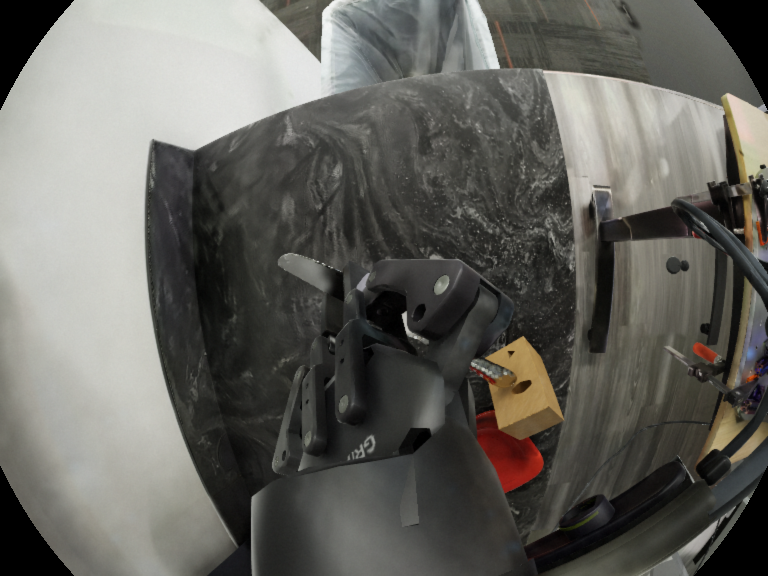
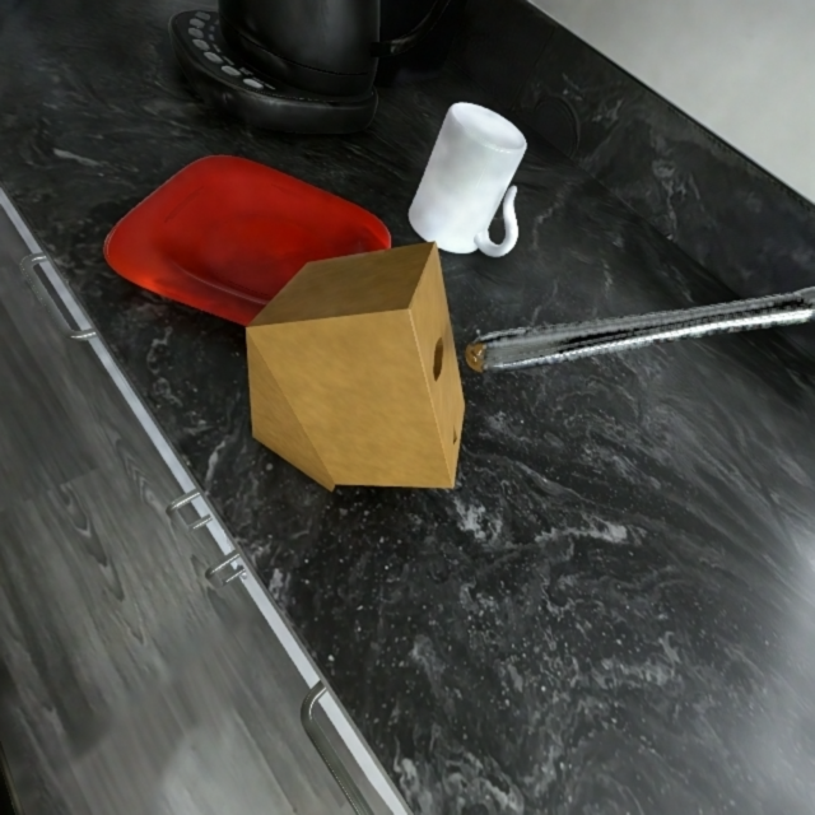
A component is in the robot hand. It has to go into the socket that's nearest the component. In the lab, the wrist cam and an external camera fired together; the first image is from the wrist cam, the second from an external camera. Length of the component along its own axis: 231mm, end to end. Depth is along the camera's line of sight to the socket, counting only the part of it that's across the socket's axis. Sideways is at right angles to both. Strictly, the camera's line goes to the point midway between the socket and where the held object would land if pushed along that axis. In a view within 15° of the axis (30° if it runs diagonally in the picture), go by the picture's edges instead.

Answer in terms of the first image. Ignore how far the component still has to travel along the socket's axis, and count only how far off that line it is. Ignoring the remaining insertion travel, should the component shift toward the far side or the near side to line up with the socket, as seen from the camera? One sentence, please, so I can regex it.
It should shift toward the near side.
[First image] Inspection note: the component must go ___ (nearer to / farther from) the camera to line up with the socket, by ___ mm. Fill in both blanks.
Nearer to, 6 mm
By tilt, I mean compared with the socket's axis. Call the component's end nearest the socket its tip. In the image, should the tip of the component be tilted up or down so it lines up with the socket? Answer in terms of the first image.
down
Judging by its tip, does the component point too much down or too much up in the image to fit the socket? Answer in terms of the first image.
up
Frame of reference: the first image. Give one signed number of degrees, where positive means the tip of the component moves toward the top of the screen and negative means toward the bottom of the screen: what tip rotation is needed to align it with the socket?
-6
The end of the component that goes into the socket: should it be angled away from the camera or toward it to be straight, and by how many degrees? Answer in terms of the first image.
Away from the camera, 2°
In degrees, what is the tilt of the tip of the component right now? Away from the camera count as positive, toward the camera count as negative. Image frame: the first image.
-2°
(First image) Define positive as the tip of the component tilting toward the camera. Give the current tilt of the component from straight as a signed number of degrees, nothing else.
2
